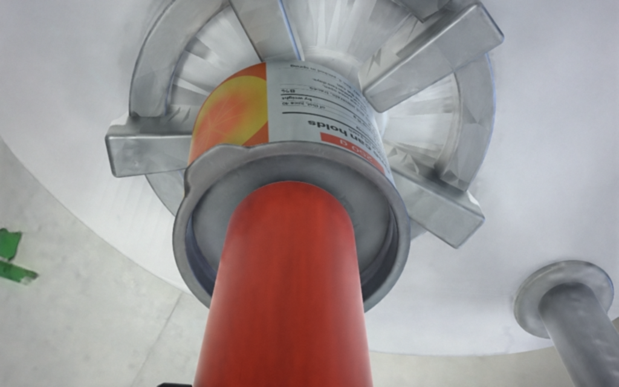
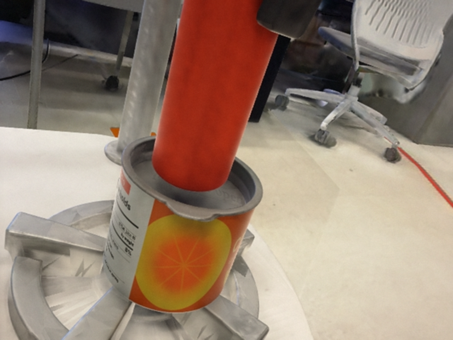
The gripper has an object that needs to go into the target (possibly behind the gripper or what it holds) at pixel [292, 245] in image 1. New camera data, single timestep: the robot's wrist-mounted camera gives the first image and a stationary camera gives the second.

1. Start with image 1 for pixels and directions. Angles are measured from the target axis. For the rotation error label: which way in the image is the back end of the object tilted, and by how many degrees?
Left, 2°
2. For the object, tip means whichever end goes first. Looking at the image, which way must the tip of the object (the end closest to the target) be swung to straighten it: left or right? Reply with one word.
left
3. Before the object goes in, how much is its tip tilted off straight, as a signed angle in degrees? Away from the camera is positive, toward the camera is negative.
+7°
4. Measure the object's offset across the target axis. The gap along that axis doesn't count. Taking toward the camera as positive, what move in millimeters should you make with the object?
-5.4 mm
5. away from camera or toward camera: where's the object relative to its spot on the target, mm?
toward camera, 5.4 mm
